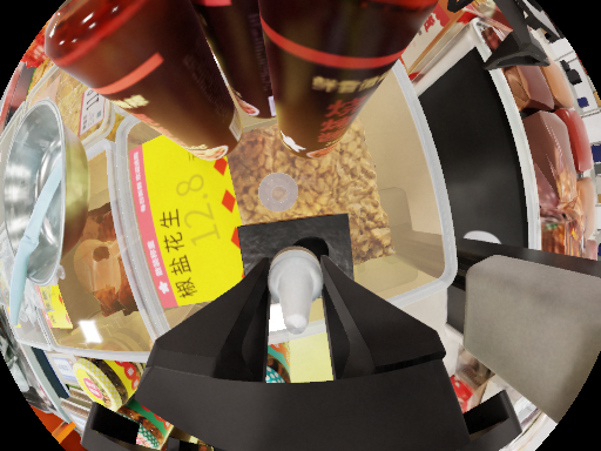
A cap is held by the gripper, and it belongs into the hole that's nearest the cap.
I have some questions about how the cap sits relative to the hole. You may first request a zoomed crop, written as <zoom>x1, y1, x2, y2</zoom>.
<zoom>220, 200, 380, 360</zoom>
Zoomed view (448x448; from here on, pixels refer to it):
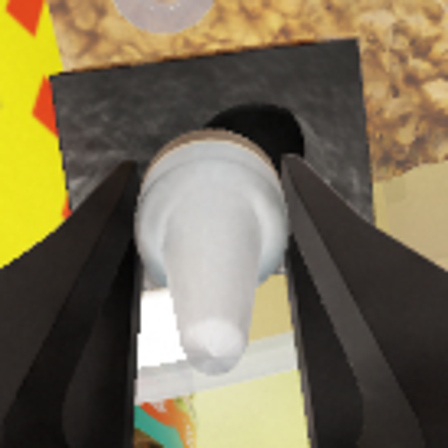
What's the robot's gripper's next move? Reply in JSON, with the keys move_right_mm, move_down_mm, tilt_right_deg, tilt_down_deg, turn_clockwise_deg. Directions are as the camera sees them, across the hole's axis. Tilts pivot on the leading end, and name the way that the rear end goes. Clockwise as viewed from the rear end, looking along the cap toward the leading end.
{"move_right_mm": 9.3, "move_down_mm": -3.9, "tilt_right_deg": 0, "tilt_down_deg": -4, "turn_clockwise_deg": 0}
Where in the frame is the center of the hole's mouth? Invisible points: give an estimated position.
(256, 173)
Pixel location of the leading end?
(211, 196)
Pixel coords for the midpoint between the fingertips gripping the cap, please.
(210, 183)
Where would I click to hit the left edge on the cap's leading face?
(141, 195)
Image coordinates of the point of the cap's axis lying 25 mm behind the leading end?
(212, 244)
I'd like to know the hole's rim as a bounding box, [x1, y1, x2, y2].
[185, 103, 325, 240]
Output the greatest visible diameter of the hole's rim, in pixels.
142
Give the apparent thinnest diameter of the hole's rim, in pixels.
136
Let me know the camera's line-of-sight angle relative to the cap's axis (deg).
18
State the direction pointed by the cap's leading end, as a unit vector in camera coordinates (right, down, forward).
[-0.03, -0.12, 0.99]
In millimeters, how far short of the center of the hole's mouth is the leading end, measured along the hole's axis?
Can't tell exactly when looking along the axis: about 0 to 7 mm. A side view would help.
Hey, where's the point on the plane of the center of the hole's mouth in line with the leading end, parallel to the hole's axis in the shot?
(210, 192)
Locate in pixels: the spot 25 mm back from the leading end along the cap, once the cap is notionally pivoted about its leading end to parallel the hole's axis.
(213, 233)
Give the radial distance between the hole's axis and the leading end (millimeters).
10.1
